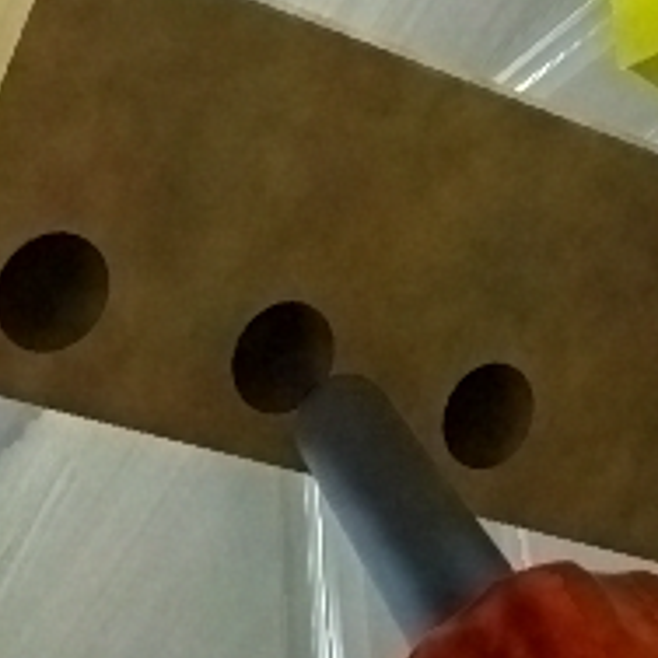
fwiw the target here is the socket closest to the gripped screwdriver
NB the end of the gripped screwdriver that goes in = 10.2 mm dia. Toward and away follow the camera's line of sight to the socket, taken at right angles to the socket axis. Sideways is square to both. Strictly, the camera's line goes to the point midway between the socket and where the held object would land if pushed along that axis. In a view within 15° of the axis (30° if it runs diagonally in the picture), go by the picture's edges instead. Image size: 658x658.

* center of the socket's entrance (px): (284,357)
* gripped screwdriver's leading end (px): (341,421)
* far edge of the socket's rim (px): (318,391)
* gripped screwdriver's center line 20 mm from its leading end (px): (406,522)
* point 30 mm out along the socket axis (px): (424,491)
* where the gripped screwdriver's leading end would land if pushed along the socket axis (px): (269,351)

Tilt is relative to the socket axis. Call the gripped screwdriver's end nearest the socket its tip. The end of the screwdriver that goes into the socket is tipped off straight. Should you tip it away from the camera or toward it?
toward

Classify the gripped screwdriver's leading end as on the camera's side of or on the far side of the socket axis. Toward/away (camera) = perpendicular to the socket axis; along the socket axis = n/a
camera's side

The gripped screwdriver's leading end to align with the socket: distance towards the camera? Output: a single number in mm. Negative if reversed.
-2.0
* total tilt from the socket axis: 11°
